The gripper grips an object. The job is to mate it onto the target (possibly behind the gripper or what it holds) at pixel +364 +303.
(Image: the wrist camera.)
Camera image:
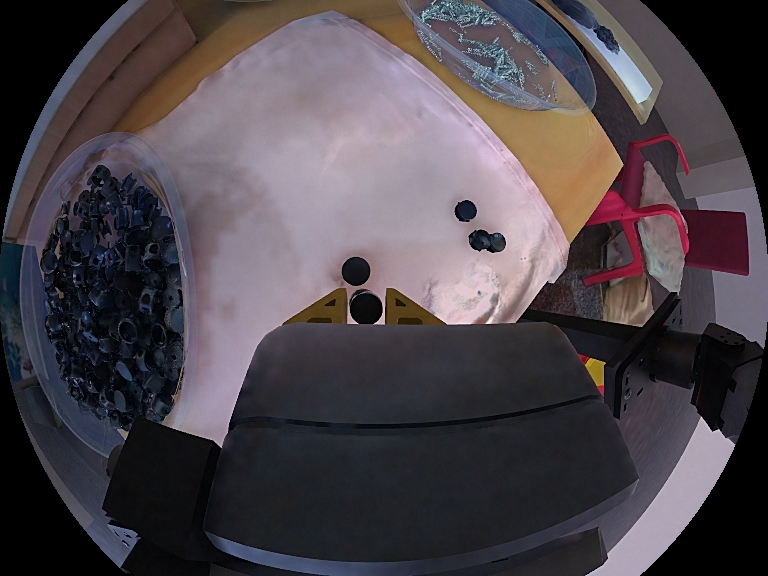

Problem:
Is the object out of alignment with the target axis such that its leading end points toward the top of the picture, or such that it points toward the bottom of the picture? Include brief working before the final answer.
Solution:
Leading end at (365, 305)
10 mm back along its center line: (366, 309)
If it were straight, that would be at (367, 307)
The difference has a component of 2.0 px toward the bottom of the picture
At about 2.04 px/mm, that's 2.0 / 2.04 = 1.0 mm
Its rear end leans asin(1.0 / 10) = 6° that way, so its leading end points toward the top of the picture
So: Up

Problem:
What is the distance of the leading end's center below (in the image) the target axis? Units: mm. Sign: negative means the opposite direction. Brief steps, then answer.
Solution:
Leading end at (365, 305), target at (364, 303)
Gap along the axis ≈ 8.6 mm
Pushed straight on, it lands at (364, 304)
Its miss has a component of 0.4 px toward the bottom of the picture
Scale that way ≈ 1.79 px/mm
Offset = 0.4 / 1.79 = 0.2 mm
So: 0.2

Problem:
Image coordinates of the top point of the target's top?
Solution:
(363, 289)

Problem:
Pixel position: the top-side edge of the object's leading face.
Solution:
(365, 290)

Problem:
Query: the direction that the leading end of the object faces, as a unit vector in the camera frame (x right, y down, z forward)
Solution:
[-0.08, -0.13, 0.99]
